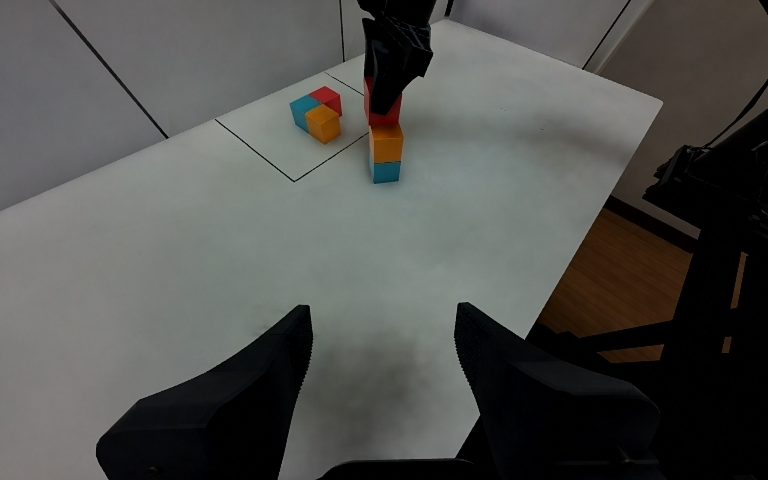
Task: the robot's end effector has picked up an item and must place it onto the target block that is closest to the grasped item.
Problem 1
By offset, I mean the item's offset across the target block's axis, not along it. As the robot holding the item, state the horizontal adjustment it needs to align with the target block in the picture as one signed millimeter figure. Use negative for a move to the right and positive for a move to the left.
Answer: -8.2 mm
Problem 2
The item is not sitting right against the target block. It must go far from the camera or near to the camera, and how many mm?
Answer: Near to the camera, by 20.7 mm.
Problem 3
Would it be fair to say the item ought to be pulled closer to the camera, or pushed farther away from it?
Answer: pulled
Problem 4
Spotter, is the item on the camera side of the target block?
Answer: No
